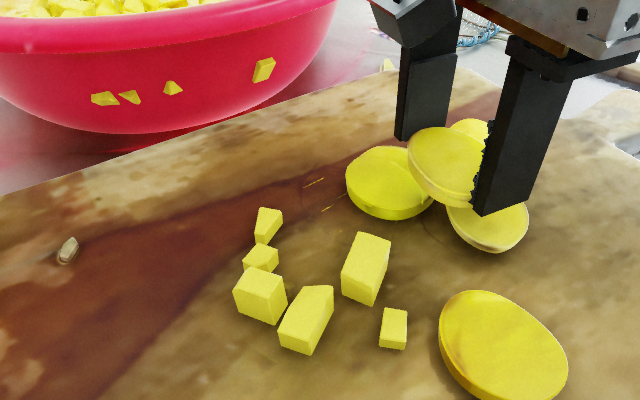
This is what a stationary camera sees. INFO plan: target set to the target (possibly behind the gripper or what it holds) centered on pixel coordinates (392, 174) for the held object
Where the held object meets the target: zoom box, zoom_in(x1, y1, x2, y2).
zoom_in(310, 40, 620, 350)
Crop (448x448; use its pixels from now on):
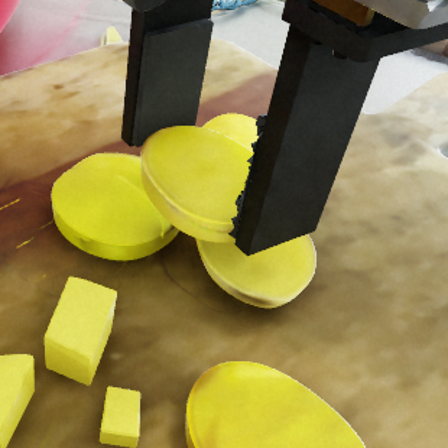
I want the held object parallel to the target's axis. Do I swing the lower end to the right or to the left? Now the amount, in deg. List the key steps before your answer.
Lower end at x=201, y=192
10 mm back along its center line: x=206, y=169
If it were straight, that would be at x=206, y=170
The difference has a component of 0.2 px to the left
At about 2.92 px/mm, that's 0.2 / 2.92 = 0.1 mm
Its rear end leans asin(0.1 / 10) = 1° that way, so its lower end points to the right
=> 1 degree left
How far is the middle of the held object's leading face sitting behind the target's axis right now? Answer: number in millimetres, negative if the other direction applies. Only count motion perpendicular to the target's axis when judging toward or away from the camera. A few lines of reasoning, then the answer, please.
Lower end at x=201, y=192, target at x=119, y=194
Gap along the axis ≈ 20.0 mm
Pushed straight on, it lands at x=193, y=233
Its miss has a component of 27.0 px toward the viewer
Scale that way ≈ 1.64 px/mm
Offset = 27.0 / 1.64 = 16.5 mm
=> -16.5
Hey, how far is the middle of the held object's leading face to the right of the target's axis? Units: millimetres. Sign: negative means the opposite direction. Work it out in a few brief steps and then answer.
Lower end at x=201, y=192, target at x=119, y=194
Gap along the axis ≈ 20.0 mm
Pushed straight on, it lands at x=193, y=233
Its miss has a component of 78.9 px to the right
Scale that way ≈ 2.6 px/mm
Offset = 78.9 / 2.6 = 30.3 mm
=> 30.3
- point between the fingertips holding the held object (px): x=211, y=178
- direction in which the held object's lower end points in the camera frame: [0.01, 0.75, 0.66]
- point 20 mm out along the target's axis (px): x=124, y=154
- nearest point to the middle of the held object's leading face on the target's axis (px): x=124, y=154
